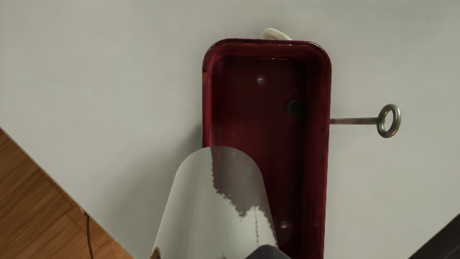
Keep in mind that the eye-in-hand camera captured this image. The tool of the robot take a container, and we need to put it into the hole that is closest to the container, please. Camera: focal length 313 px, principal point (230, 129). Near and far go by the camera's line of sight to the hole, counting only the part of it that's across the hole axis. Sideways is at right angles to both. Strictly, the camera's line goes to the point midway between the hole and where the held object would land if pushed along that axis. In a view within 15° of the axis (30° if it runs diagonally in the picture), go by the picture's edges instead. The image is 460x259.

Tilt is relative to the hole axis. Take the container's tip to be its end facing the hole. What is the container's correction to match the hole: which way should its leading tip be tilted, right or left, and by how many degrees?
Left, 9 degrees
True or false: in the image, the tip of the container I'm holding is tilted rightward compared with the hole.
True
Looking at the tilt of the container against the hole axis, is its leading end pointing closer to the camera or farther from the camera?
closer
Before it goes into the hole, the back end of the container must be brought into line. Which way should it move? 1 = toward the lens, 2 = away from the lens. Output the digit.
1
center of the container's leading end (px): (219, 185)
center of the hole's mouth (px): (266, 172)
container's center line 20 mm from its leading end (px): (217, 220)
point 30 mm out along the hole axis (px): (286, 197)
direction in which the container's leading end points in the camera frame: [-0.02, -0.34, 0.94]
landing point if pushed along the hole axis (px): (217, 179)
